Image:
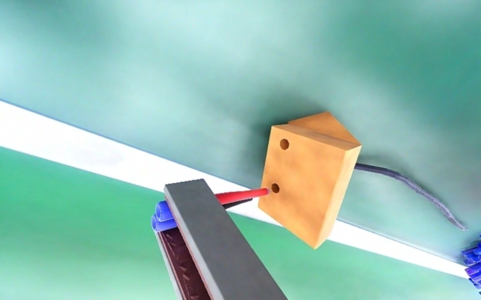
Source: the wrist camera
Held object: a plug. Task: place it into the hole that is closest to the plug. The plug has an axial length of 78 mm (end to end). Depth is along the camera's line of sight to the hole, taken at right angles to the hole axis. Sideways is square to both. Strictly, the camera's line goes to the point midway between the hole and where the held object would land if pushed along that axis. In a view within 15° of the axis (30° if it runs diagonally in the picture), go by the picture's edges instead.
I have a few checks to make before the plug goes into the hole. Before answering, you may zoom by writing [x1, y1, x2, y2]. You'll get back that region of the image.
[220, 140, 320, 240]
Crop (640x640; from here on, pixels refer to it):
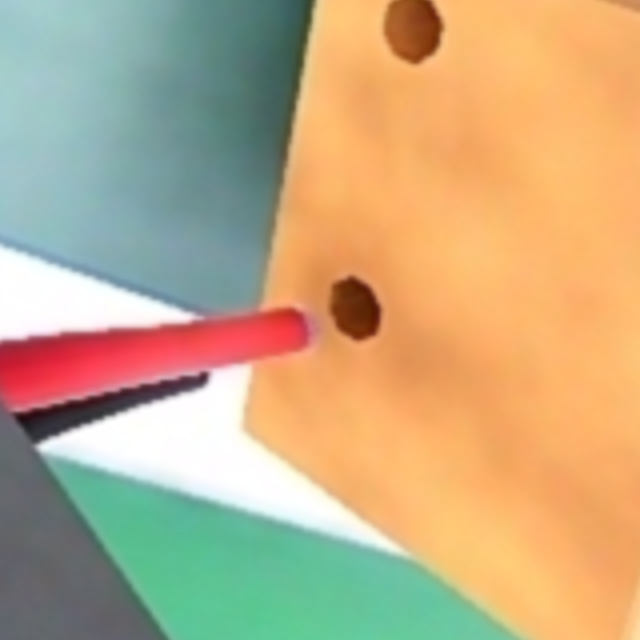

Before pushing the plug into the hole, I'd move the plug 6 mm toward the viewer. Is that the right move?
Not yet. Tilt the plug's rear end 7° toward the bottom of the picture and 4° away from the viewer, pivoting on its leading end. Then make that move, and push it straight in.

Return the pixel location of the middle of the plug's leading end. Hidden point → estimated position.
(310, 326)

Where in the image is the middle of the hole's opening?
(354, 309)

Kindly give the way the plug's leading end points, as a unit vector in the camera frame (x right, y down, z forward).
[0.75, -0.01, 0.67]

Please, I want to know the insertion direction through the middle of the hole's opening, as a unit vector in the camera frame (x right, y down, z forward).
[0.74, -0.15, 0.65]

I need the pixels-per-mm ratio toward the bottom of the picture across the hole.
9.3

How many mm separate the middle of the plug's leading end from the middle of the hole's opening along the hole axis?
2 mm

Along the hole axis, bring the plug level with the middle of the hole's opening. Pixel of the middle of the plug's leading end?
(319, 322)

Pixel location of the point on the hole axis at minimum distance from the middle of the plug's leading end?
(345, 312)

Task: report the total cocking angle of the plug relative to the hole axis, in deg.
8°
